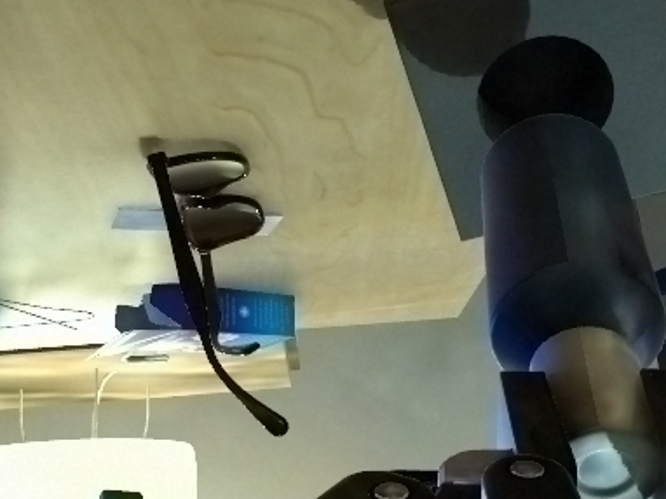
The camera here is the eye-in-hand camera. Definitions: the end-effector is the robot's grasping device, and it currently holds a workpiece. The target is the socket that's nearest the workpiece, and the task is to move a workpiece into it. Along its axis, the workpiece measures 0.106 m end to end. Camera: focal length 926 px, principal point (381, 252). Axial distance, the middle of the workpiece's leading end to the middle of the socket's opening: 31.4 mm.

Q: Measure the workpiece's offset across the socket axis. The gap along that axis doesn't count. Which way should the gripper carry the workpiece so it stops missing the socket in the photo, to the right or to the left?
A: It should carry it to the right.
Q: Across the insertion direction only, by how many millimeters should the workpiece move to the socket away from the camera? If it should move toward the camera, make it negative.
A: -5.6 mm
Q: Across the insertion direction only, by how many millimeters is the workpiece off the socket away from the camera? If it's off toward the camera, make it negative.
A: +5.6 mm
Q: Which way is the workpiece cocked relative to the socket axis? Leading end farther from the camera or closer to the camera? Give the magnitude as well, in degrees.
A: Closer, 1°
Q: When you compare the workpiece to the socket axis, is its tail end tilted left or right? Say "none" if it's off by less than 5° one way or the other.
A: none
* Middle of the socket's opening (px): (544, 100)
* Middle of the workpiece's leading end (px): (548, 171)
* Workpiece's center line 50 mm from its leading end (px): (572, 282)
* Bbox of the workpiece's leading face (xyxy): [482, 111, 616, 226]
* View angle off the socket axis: 25°
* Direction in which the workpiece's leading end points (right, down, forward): [0.05, -0.55, 0.83]
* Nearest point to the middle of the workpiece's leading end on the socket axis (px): (558, 149)
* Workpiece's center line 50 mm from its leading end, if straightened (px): (574, 279)
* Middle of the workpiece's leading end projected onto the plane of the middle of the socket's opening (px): (536, 120)
